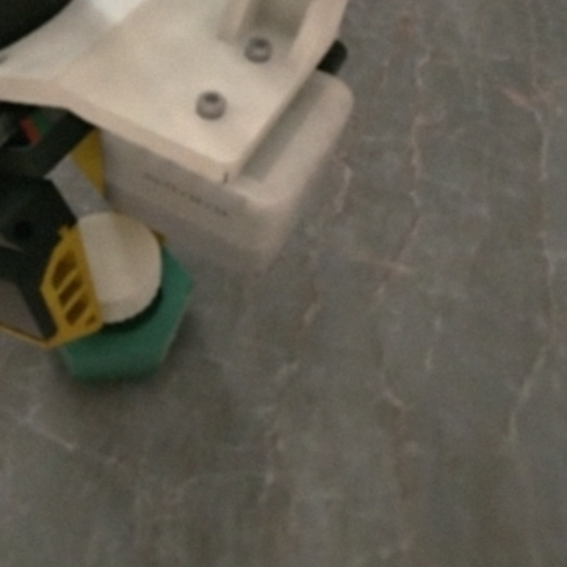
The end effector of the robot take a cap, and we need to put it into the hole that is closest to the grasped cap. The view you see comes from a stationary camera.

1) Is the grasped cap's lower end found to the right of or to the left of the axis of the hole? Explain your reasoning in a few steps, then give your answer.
Leading end at (108, 275), hole at (112, 285)
Gap along the axis ≈ 6.8 mm
Pushed straight in, it lands at (108, 283)
Its miss has a component of 3.8 px to the left
Scale that way ≈ 2.45 px/mm
Offset = 3.8 / 2.45 = 1.6 mm
So: left
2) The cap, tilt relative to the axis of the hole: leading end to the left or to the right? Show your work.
Leading end at (108, 275)
10 mm back along its center line: (106, 261)
If it were straight, that would be at (108, 262)
The difference has a component of 1.6 px to the left
At about 2.61 px/mm, that's 1.6 / 2.61 = 0.6 mm
Its top leans asin(0.6 / 10) = 3° that way, so its leading end points to the right
So: right
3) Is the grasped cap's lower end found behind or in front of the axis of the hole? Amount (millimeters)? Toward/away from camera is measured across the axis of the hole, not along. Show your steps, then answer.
Leading end at (108, 275), hole at (112, 285)
Gap along the axis ≈ 6.8 mm
Pushed straight in, it lands at (108, 283)
Its miss has a component of 2.5 px away from the viewer
Scale that way ≈ 2.16 px/mm
Offset = 2.5 / 2.16 = 1.2 mm
So: behind, 1.2 mm
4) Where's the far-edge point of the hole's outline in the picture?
(111, 241)
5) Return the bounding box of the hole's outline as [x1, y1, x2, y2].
[60, 241, 163, 334]
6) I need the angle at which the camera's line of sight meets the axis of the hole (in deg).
28 degrees
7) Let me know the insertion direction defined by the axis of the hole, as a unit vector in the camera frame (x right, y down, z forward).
[-0.06, 0.56, 0.83]
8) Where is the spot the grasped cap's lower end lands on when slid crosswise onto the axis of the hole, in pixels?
(112, 277)
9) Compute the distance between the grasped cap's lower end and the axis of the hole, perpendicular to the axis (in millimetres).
1.9 mm
